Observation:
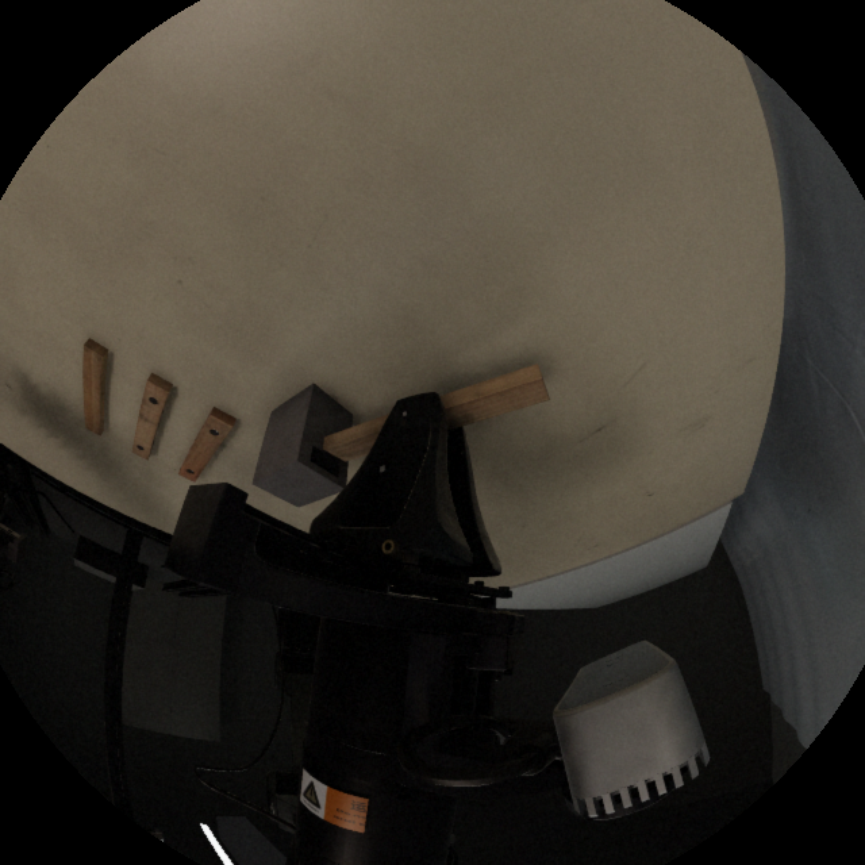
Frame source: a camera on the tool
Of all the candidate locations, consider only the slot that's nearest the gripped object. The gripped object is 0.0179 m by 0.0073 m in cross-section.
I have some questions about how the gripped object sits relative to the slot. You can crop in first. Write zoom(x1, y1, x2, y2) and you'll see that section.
zoom(280, 360, 420, 500)
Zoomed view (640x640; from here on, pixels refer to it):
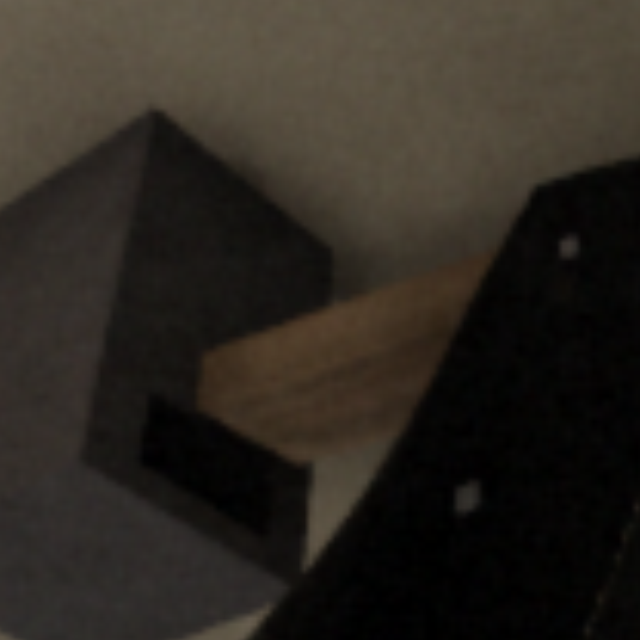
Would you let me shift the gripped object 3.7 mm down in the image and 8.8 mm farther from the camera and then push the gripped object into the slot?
Not yet. That move goes the wrong way. Swing the gripped object's rear end 6° up in the image, pivoting on its leading end. Twist it 7° clockwise, as seen from its rear end. Shift the gripped object 3.7 mm down in the image and 8.8 mm closer to the camera. Then guide it straight in.
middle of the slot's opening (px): x=209, y=466
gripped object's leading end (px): x=250, y=411
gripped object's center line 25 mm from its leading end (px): x=425, y=353
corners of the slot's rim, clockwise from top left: x=150, y=390, x=274, y=471, x=267, y=540, x=138, y=461
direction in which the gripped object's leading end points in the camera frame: [-0.89, 0.27, 0.36]
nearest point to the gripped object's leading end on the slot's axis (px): x=220, y=461
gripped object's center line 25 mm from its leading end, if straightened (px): x=415, y=333
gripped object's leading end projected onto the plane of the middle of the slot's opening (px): x=240, y=416
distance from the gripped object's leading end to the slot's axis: 9.5 mm
